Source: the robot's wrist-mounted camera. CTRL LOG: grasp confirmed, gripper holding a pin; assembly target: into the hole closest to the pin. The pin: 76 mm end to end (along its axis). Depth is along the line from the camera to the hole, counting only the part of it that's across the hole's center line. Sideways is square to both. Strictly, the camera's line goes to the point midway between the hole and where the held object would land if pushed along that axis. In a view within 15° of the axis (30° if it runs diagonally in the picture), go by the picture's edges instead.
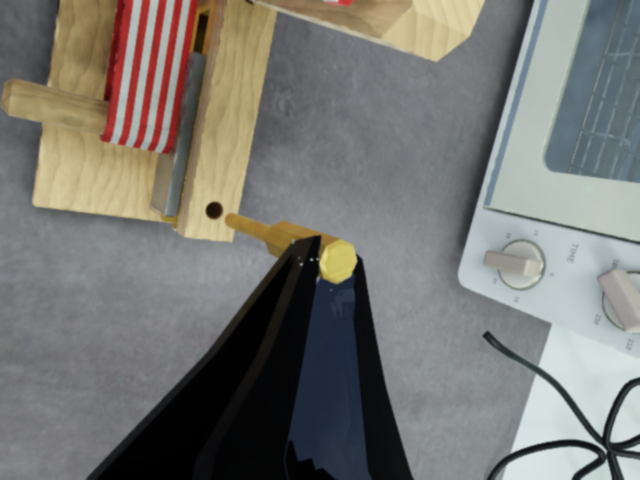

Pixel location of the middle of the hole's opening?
(214, 210)

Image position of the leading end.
(230, 219)

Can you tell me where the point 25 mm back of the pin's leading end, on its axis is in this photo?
(257, 230)

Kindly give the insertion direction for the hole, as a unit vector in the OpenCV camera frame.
[-0.52, -0.24, 0.82]

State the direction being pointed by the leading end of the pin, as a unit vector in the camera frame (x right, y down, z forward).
[-0.54, -0.18, 0.82]

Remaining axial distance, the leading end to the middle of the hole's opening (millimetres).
18 mm

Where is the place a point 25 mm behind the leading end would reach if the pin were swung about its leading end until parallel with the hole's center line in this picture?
(256, 234)

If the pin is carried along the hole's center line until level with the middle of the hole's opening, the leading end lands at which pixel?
(214, 211)

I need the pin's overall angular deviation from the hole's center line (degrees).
3°
